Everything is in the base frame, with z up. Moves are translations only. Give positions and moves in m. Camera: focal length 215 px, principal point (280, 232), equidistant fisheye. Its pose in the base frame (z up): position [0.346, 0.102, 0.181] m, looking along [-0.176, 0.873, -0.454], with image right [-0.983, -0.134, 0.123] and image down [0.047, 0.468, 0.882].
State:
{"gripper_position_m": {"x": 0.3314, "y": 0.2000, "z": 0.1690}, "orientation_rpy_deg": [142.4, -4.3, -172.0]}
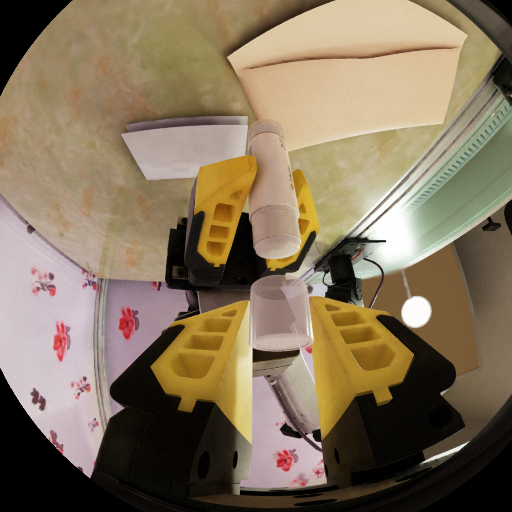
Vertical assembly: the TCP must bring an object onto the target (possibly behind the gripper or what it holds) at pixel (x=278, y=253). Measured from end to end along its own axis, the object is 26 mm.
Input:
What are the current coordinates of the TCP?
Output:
{"x": 0.3314, "y": 0.2000, "z": 0.1690}
